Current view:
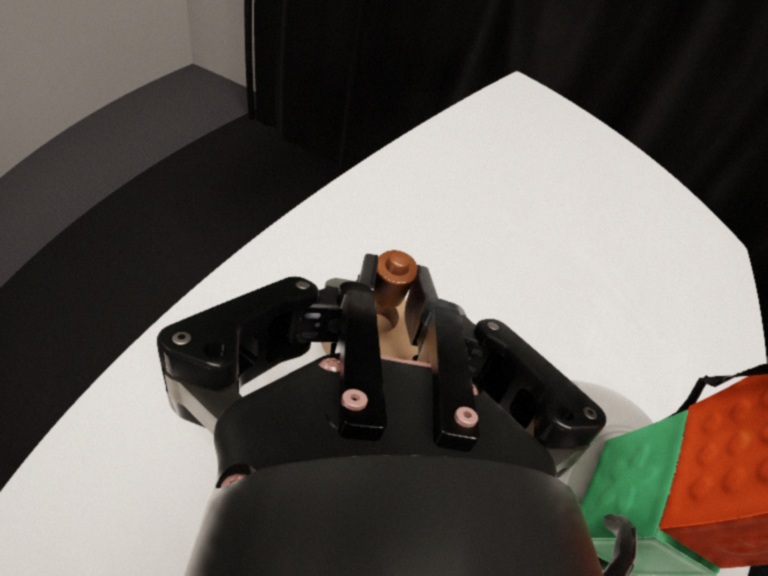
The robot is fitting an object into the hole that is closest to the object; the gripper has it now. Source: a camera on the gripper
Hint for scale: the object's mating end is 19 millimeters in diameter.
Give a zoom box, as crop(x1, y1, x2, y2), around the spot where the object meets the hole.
crop(310, 240, 430, 360)
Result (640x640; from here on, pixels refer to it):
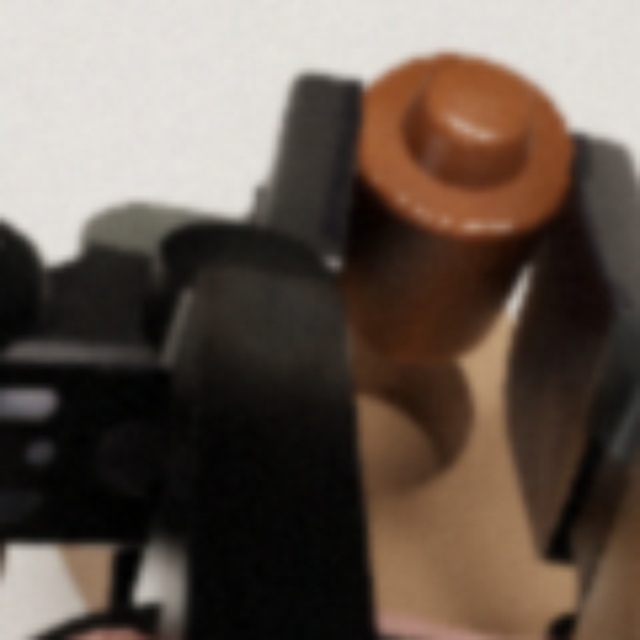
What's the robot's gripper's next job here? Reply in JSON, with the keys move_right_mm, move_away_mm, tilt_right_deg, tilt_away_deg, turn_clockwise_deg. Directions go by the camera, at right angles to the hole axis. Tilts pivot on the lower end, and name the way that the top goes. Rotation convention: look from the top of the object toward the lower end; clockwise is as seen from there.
{"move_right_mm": 0.1, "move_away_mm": 0.0, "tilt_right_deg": 0, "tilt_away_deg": -1, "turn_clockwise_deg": 0}
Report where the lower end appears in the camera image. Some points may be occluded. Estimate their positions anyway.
x=414, y=290
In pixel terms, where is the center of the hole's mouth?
x=376, y=402
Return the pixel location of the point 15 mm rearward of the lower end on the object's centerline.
x=445, y=200
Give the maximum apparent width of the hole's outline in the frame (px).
200
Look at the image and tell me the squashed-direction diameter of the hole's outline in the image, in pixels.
173
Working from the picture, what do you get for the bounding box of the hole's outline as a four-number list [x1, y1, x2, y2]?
[277, 316, 474, 493]
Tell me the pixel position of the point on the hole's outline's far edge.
x=404, y=322
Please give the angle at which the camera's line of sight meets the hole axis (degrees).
29
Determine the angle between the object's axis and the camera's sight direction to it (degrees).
34
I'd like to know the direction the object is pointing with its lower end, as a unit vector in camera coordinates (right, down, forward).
[-0.17, 0.55, 0.82]
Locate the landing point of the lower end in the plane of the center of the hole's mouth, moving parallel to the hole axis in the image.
x=375, y=402
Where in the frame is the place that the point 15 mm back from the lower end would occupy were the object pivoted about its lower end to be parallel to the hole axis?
x=445, y=203
